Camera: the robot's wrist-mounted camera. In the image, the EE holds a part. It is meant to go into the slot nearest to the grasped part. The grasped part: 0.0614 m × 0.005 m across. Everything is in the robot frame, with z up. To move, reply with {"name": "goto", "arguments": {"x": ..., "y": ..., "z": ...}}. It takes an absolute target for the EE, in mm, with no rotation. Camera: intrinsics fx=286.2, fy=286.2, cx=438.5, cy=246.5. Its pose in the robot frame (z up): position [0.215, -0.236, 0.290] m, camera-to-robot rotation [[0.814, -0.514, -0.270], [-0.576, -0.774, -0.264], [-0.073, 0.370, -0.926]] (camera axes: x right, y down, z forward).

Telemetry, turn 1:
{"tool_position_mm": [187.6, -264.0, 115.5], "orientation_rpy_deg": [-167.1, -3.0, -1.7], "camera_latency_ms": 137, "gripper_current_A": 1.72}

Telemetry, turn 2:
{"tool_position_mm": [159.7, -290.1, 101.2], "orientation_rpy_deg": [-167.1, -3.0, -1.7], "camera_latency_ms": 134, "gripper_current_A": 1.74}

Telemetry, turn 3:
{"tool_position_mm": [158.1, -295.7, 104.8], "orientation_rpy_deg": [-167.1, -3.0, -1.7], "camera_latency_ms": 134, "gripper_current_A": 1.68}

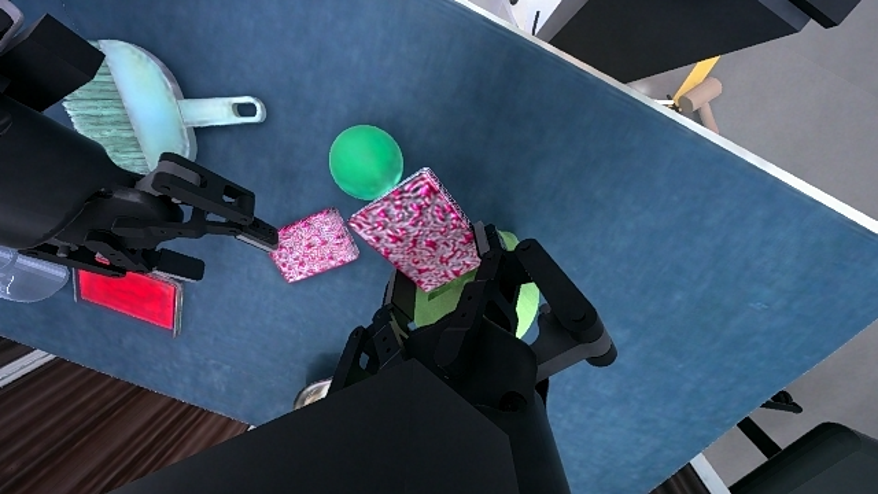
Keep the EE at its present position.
{"name": "goto", "arguments": {"x": 158.1, "y": -295.7, "z": 104.8}}

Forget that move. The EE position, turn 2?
[159.7, -290.1, 101.2]
